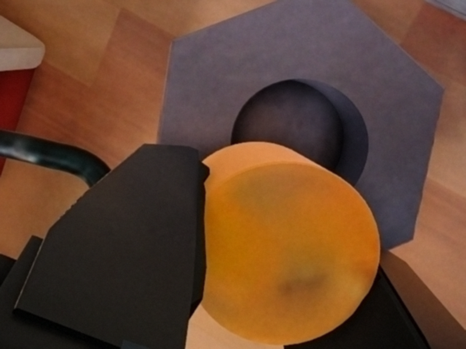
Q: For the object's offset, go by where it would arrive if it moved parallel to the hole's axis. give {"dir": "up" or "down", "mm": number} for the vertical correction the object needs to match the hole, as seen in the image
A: {"dir": "up", "mm": 10.5}
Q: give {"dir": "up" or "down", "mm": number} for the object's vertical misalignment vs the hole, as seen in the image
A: {"dir": "down", "mm": 10.5}
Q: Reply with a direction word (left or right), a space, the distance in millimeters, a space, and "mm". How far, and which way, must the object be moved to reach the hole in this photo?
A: right 11.0 mm
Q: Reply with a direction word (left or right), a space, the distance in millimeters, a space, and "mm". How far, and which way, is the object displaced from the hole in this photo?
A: left 11.0 mm
